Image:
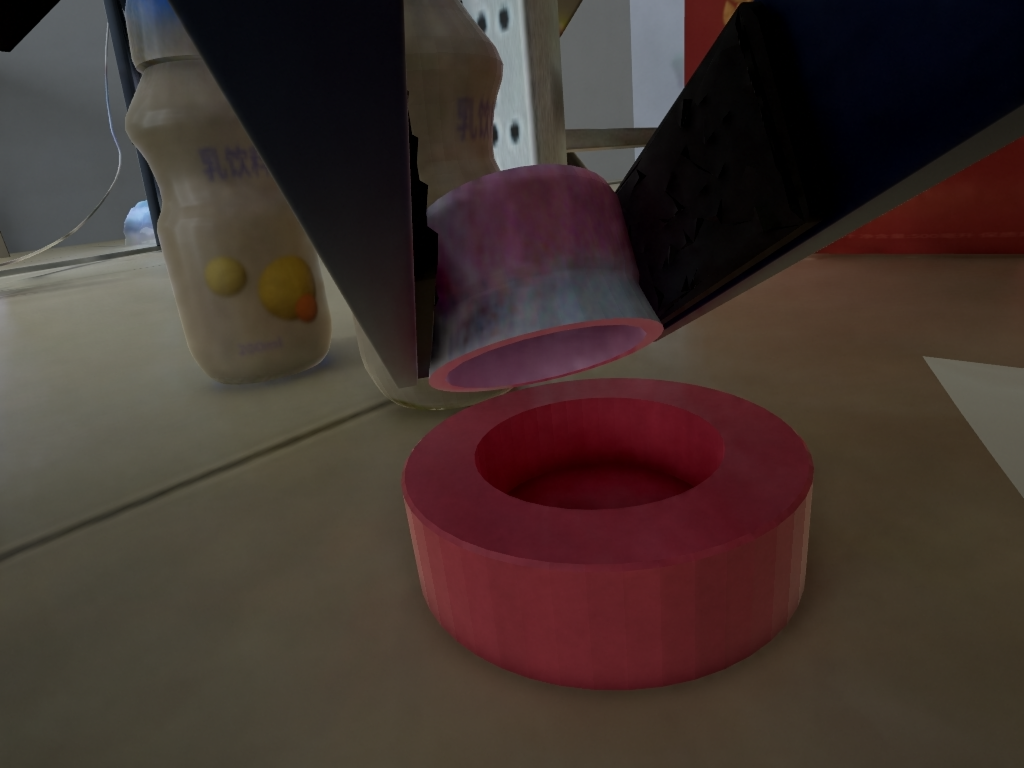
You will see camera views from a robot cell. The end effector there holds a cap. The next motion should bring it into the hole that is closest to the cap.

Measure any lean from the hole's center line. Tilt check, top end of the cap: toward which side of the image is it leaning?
Left

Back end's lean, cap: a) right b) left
b

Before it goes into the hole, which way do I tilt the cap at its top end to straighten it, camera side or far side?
Camera side

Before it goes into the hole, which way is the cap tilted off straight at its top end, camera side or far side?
Far side

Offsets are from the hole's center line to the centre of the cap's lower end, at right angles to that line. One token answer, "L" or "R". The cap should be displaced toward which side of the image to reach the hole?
R

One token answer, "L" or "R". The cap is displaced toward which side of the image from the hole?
L

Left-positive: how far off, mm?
7.2 mm
